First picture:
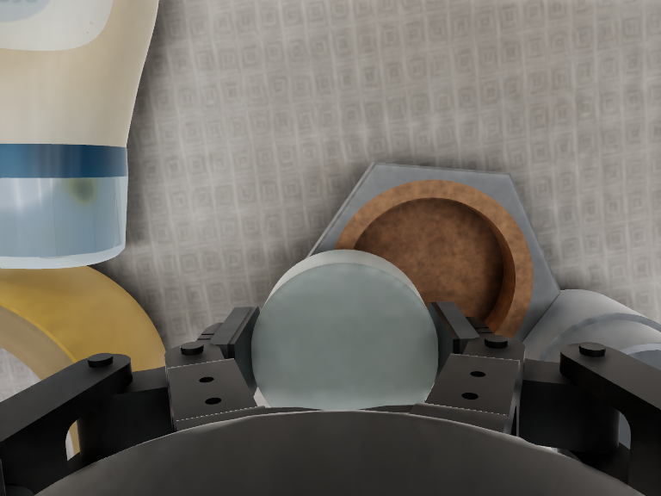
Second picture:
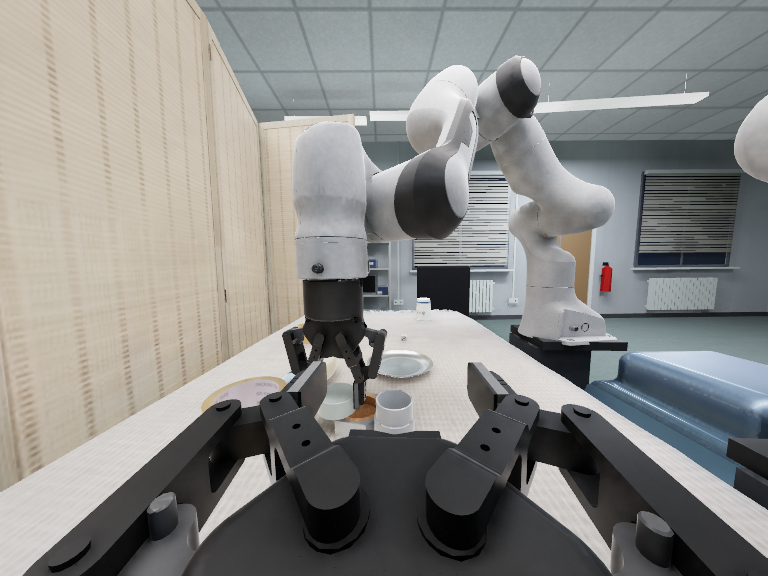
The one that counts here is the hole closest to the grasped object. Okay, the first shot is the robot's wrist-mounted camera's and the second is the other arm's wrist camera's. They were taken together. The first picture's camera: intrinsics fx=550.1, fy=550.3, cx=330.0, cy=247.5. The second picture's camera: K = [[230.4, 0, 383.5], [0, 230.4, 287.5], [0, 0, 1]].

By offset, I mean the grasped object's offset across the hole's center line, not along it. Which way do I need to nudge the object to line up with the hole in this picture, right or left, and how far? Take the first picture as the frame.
Right, 29.8 mm

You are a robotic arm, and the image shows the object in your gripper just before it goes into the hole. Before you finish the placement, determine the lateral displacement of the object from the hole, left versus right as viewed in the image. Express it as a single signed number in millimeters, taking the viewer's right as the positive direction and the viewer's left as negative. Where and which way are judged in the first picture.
-29.8 mm

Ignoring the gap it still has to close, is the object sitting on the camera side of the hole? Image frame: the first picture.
No

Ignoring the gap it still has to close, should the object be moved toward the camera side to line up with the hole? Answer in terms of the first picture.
Yes
